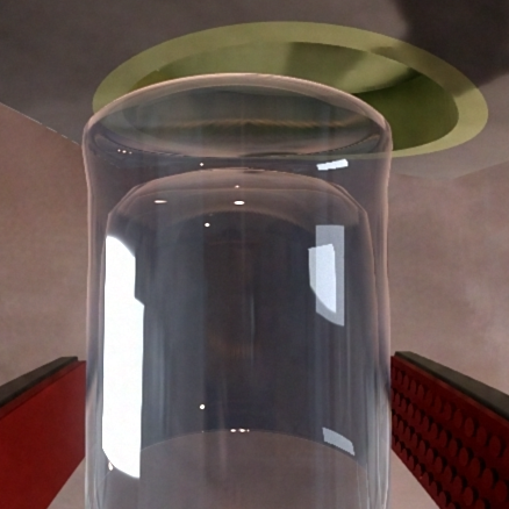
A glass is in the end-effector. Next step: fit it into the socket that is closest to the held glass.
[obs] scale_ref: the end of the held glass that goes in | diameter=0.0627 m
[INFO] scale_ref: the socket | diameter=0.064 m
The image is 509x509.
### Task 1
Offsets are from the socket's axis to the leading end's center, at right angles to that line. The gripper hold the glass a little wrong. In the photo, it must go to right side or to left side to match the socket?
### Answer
Right side

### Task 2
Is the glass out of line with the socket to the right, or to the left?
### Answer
left

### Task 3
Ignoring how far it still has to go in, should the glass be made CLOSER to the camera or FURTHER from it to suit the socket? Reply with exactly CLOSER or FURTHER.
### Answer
CLOSER

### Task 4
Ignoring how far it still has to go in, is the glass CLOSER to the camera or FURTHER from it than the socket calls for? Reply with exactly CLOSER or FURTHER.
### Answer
FURTHER

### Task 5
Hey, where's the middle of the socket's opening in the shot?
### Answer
x=290, y=117

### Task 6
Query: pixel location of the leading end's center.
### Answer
x=237, y=128

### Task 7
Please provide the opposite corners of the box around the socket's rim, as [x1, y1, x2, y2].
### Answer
[122, 41, 457, 155]

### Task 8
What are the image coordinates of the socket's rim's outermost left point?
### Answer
x=129, y=123

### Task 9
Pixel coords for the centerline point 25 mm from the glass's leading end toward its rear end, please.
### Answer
x=238, y=241

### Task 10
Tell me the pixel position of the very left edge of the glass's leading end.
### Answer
x=96, y=140

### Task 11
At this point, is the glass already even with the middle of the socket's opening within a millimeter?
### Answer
Yes

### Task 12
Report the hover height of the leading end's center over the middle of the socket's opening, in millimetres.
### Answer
0.7 mm

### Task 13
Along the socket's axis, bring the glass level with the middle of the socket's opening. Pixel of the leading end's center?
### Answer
x=237, y=125

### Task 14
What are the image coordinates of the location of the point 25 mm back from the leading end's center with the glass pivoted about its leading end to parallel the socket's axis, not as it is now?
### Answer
x=237, y=241

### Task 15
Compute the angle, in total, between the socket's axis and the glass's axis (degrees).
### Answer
0°
